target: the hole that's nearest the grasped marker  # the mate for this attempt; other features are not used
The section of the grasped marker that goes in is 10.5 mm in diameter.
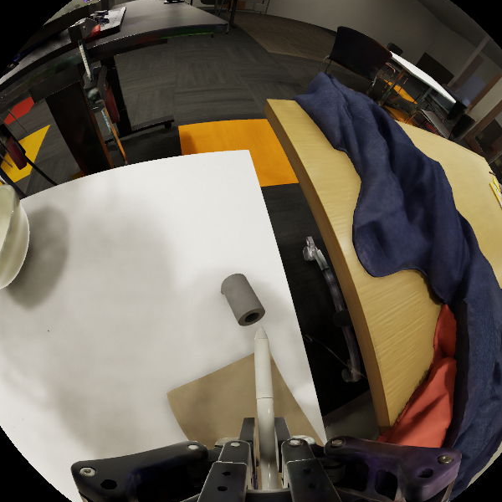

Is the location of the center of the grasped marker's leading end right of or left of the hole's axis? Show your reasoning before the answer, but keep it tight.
Leading end at (260,327), hole at (252,317)
Gap along the axis ≈ 9.7 mm
Pushed straight in, it lands at (254,316)
Its miss has a component of 2.9 px right
Scale that way ≈ 1.35 px/mm
Offset = 2.9 / 1.35 = 2.1 mm
So: right

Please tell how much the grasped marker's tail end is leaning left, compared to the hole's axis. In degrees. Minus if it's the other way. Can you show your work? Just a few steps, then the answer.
Leading end at (260,327)
50 mm back along its center line: (264,395)
If it were straight, that would be at (295,386)
The difference has a component of 31.0 px left
At about 1.59 px/mm, that's 31.0 / 1.59 = 19.5 mm
Its tail end leans asin(19.5 / 50) = 23° that way, so its leading end points right
So: 23
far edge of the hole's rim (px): (253,320)
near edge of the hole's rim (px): (250,314)
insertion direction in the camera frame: [-0.44, -0.62, 0.65]
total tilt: 23°
